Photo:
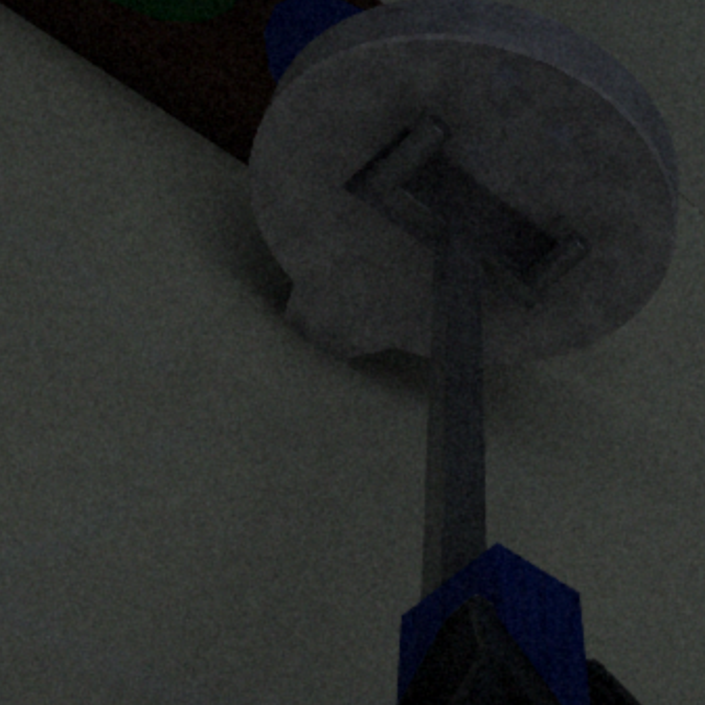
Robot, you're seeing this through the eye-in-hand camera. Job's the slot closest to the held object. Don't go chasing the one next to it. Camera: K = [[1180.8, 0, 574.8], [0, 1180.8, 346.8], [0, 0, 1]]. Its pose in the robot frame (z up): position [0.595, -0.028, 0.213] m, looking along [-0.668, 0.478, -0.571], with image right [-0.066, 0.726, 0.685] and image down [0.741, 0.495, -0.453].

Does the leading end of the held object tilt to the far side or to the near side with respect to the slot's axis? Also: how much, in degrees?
Far side, 11 degrees
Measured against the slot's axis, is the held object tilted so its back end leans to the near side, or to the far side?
Near side
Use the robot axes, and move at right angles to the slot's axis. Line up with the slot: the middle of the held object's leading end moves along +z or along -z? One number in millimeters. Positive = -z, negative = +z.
10.6
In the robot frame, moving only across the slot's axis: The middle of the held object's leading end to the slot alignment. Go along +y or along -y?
+y
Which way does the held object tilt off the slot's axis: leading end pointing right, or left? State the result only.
Left
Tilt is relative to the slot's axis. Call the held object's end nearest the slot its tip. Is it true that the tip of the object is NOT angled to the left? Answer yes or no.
no
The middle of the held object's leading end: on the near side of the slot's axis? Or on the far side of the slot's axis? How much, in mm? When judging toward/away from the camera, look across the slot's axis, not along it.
Near side, 10.3 mm
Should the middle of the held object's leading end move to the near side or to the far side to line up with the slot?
Far side
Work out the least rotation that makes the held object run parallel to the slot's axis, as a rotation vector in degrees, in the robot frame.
[0, 13, 0]
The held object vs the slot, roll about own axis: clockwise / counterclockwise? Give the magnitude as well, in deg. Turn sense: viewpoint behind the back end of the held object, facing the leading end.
Clockwise, 1 degree
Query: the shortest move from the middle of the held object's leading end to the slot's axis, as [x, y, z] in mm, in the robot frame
[0.0, 2.4, -10.6]
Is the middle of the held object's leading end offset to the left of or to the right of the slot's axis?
Right
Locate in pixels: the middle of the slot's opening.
(462, 222)
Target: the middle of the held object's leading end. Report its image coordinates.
(481, 208)
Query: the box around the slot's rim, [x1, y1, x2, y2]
[340, 126, 579, 307]
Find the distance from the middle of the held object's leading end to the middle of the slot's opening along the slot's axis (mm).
5.6 mm
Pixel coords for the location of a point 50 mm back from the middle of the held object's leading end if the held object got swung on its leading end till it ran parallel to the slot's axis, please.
(445, 386)
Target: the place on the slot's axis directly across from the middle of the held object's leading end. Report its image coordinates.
(458, 239)
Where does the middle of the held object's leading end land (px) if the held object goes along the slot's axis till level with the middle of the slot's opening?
(485, 191)
